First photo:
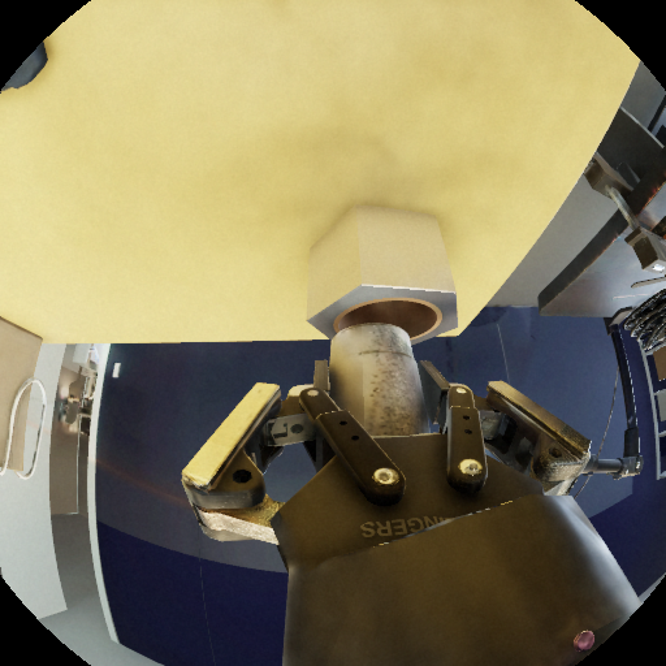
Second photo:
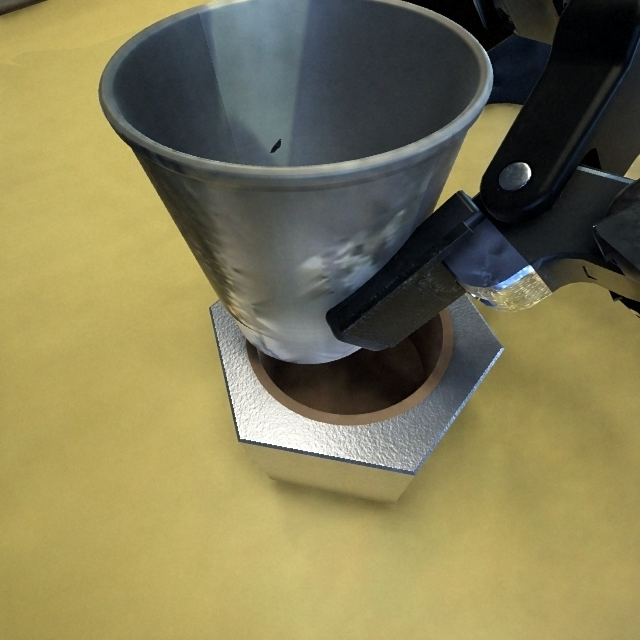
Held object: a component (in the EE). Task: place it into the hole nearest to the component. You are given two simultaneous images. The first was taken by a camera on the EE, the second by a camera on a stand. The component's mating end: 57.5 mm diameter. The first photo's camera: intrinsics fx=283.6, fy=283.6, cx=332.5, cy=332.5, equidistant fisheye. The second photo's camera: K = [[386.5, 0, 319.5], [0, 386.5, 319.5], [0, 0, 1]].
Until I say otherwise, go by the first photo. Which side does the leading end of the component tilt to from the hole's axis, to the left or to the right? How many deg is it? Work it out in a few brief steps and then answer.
Leading end at [370, 339]
50 mm back along its center line: [374, 420]
If it were straight, that would be at [373, 421]
The difference has a component of 0.9 px to the right
At about 1.75 px/mm, that's 0.9 / 1.75 = 0.5 mm
Its rear end leans asin(0.5 / 50) = 1° that way, so its leading end points to the left
So: left, 1°
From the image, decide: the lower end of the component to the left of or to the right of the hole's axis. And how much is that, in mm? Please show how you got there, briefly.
Leading end at [370, 339], hole at [388, 324]
Gap along the axis ≈ 6.4 mm
Pushed straight in, it lands at [369, 330]
Its miss has a component of 19.0 px to the left
Scale that way ≈ 1.61 px/mm
Offset = 19.0 / 1.61 = 11.8 mm
So: left, 11.8 mm
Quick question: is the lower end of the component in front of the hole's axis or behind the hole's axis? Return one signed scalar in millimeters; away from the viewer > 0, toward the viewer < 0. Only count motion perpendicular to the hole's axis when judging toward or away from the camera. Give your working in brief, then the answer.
The first photo: leading end at [370, 339], hole at [388, 324]
The second photo: leading end at [311, 300], hole at [347, 326]
Let g be the gap along the axis, d the offset away from the first photo's camera, and s the offset to the right in the first photo
s ≈ -11.8 mm
In the first photo it looks 8.1 mm out along the axis: 0.92 g + 0.4 d + 0.01 s = 8.1
In the second photo it looks -12.1 mm across the axis (right is positive): -0.8 d + 0.6 s = -12.1
Solving: g = 6.2 mm, d = 6.3 mm
So: 6.3
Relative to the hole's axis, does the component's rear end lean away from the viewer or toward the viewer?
toward
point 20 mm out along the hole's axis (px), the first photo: [390, 356]
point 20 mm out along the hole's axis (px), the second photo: [348, 289]
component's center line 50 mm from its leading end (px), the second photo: [303, 164]
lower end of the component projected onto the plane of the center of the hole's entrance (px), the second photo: [312, 311]
